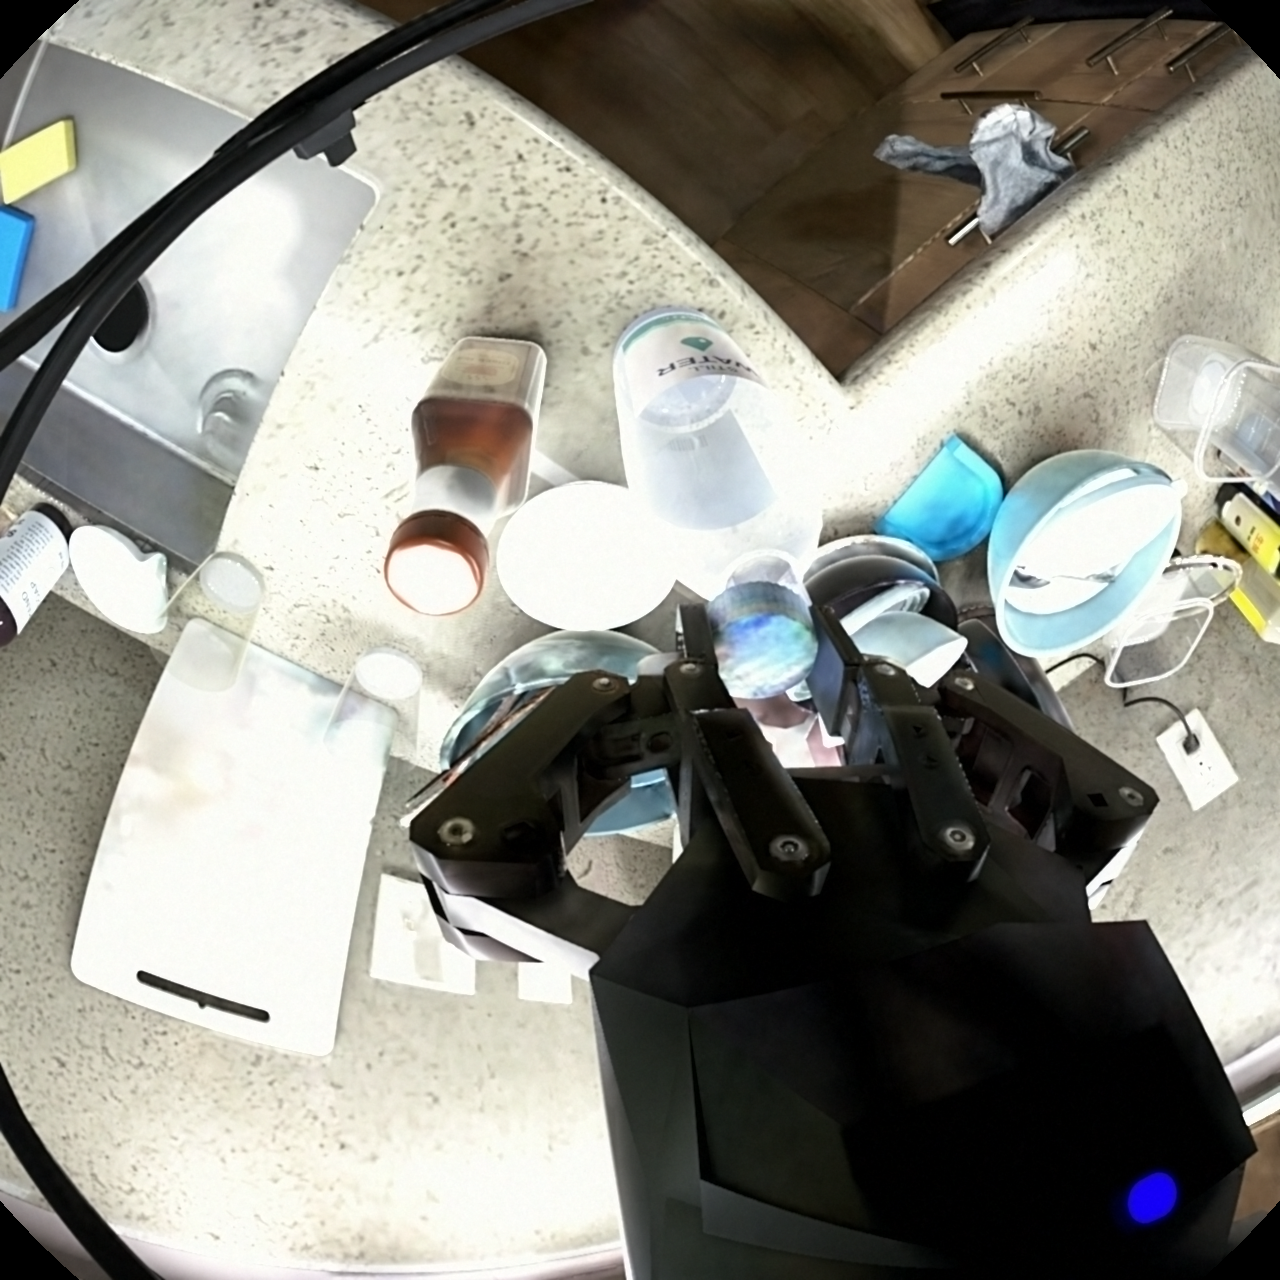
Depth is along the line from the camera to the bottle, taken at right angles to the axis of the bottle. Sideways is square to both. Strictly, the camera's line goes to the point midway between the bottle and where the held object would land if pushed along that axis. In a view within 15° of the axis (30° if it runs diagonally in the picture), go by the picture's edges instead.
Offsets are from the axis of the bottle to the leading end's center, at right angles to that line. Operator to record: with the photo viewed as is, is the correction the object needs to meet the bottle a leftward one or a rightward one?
Rightward
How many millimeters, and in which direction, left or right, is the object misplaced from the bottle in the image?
6.3 mm, left
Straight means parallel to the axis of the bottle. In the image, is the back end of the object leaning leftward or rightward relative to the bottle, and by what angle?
Leftward, 4°
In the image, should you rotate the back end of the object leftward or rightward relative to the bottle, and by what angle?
Rightward, 4°
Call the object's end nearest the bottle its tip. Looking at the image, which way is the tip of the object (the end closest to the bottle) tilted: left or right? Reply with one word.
right
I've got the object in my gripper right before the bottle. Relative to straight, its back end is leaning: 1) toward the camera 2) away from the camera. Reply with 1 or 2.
1
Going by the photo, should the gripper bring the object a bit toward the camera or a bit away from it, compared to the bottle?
A bit away from the camera, 14.4 mm.
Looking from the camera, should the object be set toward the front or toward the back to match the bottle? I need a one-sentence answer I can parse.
It should be set toward the back.
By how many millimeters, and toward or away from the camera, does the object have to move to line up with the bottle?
14.4 mm away from the camera.
